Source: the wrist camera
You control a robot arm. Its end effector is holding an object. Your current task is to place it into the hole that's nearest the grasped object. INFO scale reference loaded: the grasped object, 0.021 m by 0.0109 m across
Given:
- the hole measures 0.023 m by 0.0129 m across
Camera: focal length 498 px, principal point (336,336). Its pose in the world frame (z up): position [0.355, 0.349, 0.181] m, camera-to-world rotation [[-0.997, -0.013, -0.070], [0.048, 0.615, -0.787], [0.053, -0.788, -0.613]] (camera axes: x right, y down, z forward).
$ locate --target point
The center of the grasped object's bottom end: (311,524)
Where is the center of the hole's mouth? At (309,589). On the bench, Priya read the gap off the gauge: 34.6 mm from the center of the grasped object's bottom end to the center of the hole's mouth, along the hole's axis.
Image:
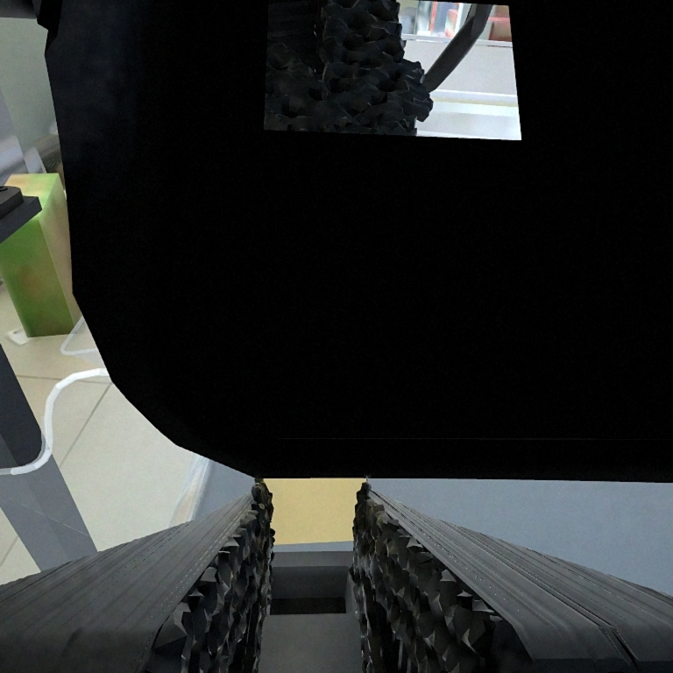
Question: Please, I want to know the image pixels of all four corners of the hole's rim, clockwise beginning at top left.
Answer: (268,567), (349,565), (352,613), (265,615)
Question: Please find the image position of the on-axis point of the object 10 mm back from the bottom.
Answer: (312,493)
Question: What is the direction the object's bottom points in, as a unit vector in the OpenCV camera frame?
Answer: [-0.05, 0.86, 0.51]
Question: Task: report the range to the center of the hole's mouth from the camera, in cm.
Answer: 15.3 cm
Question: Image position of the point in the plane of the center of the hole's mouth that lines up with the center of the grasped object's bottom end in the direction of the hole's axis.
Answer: (308,595)
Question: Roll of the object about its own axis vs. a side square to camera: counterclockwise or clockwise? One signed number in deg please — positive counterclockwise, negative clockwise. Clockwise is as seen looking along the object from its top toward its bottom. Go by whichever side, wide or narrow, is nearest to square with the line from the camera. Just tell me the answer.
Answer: 5
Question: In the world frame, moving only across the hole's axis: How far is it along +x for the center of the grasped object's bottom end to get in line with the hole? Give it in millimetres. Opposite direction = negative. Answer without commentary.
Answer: 0
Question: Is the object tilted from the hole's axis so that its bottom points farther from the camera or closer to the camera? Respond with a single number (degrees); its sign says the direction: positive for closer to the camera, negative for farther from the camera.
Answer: 7
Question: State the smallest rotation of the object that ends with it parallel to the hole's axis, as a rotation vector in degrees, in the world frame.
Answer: [-7, 0, 0]
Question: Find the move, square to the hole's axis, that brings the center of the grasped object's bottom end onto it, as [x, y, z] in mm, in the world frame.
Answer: [-0.2, -1.5, 0.0]
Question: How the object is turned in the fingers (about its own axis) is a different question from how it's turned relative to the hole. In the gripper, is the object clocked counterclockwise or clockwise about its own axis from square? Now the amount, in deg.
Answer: Counterclockwise, 3°
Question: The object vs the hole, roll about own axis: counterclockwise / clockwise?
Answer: Counterclockwise
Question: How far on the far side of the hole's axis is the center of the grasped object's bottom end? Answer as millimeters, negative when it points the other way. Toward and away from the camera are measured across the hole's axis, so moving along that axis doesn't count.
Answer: -2
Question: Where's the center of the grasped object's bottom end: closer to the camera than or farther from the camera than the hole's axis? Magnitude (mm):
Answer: Closer, 2 mm
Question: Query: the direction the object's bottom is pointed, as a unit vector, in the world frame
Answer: [0.00, 0.12, -0.99]
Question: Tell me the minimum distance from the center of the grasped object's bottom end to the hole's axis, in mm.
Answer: 2 mm
